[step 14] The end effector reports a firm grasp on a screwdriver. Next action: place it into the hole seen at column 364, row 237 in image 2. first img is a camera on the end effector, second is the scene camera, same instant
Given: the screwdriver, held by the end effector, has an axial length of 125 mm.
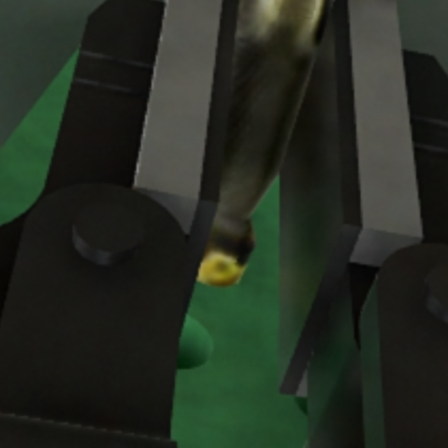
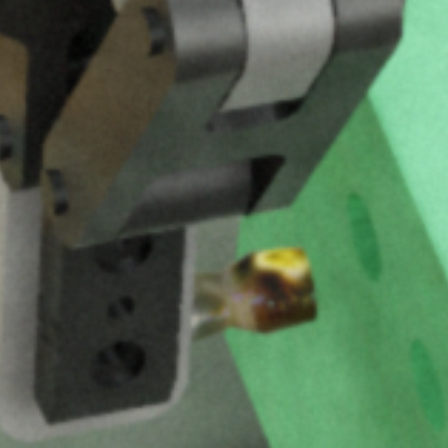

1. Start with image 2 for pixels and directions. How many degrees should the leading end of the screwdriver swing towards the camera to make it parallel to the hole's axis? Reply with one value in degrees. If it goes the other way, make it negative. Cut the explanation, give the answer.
1

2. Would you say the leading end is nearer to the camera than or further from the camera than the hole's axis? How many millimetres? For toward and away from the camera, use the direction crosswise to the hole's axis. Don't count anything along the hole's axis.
7.2 mm further
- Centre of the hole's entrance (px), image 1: (168, 337)
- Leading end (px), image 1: (205, 267)
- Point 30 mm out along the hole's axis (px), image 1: (220, 138)
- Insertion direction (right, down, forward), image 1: [-0.22, 0.76, 0.61]
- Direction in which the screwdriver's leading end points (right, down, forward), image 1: [-0.22, 0.74, 0.64]
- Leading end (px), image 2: (313, 282)
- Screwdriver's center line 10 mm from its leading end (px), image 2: (228, 298)
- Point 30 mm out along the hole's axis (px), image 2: (108, 294)
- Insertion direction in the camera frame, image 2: [0.93, -0.20, 0.30]
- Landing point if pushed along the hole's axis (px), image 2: (354, 272)
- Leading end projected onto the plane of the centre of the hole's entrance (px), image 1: (197, 295)
